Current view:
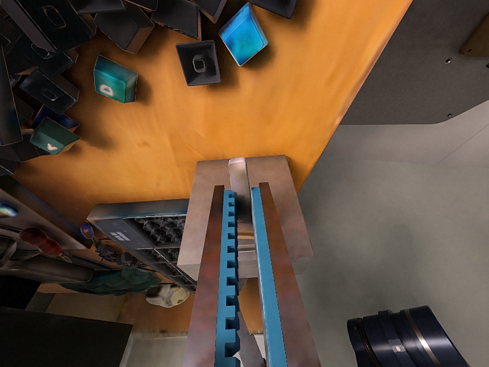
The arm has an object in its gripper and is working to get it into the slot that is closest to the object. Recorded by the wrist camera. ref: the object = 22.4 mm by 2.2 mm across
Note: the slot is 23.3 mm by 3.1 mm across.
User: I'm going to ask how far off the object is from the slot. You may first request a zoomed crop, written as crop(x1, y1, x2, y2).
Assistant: crop(150, 130, 310, 290)
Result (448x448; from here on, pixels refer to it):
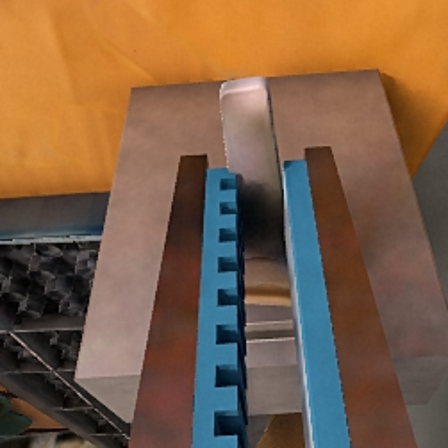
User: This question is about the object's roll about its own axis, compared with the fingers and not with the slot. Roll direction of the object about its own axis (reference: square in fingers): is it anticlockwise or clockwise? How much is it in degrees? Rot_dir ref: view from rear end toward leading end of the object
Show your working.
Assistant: Across its leading end, its midline runs from (217, 299) to (324, 303)
Square in the fingers, that would run from (217, 305) to (324, 297)
So it's rolled about 6° clockwise
So: 6 degrees clockwise
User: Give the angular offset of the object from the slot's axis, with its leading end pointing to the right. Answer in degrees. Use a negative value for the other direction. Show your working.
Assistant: Leading end at (270, 301)
50 mm back along its center line: (255, 140)
If it were straight, that would be at (249, 135)
The difference has a component of 4.9 px to the right
At about 8.11 px/mm, that's 4.9 / 8.11 = 0.6 mm
Its rear end leans asin(0.6 / 50) = 1° that way, so its leading end points to the left
So: -1
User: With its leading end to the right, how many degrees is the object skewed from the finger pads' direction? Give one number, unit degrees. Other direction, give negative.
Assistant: +1
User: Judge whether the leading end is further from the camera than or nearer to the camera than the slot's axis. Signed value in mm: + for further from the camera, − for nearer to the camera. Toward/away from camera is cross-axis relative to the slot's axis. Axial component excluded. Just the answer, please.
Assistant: +5.3
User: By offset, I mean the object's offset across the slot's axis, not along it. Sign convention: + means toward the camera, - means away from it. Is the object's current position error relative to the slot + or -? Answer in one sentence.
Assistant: The error is -.
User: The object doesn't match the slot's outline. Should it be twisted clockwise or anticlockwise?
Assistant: anticlockwise
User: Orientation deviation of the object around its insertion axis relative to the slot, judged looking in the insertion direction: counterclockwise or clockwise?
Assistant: clockwise
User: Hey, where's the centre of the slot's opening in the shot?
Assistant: (272, 331)
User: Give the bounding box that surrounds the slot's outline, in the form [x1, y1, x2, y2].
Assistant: [213, 319, 332, 342]
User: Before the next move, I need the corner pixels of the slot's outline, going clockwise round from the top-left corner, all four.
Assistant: (213, 327), (330, 319), (332, 335), (213, 342)
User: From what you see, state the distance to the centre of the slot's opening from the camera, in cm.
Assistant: 10.3 cm
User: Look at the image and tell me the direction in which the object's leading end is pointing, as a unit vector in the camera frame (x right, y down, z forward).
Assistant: [0.05, 0.63, 0.77]
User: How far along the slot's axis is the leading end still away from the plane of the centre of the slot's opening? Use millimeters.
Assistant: 1.7 mm
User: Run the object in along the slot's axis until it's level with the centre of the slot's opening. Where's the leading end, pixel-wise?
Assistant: (271, 304)
